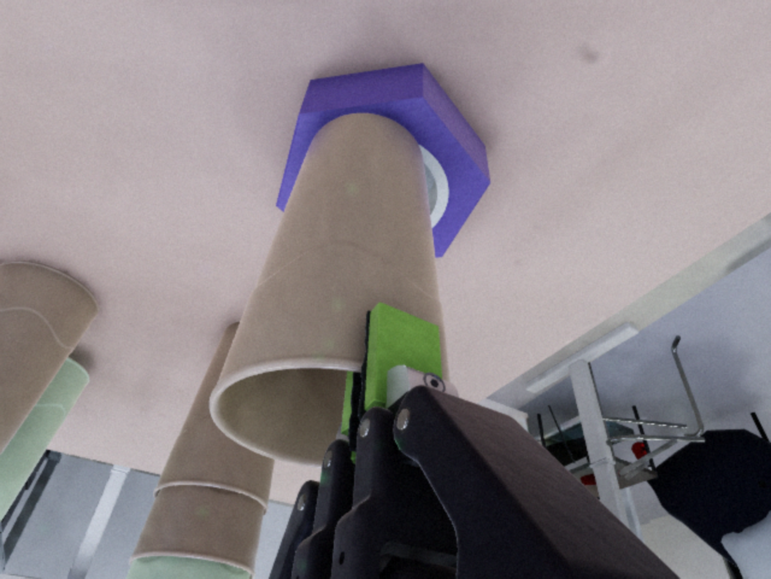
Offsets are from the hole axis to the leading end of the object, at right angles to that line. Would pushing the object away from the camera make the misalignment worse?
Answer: No

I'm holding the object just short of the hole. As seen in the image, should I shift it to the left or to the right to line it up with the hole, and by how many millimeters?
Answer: To the right, 10 mm

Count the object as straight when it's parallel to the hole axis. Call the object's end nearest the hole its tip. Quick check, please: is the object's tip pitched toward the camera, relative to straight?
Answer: Yes

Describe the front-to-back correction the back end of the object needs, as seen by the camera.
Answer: Leaning toward the camera
